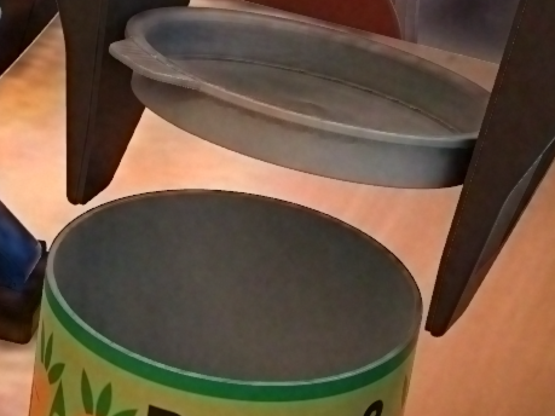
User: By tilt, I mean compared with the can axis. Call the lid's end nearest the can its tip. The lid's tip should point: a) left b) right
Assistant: b

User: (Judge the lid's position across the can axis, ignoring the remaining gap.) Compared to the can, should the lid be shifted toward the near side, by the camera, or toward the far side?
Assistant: Toward the near side, 7.8 mm.

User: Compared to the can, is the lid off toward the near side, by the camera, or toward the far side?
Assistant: Toward the far side, 7.8 mm.

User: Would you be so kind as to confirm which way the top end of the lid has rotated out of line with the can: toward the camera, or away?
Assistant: Away

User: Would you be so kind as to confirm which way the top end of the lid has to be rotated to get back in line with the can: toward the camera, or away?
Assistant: Toward

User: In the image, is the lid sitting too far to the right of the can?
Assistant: Yes
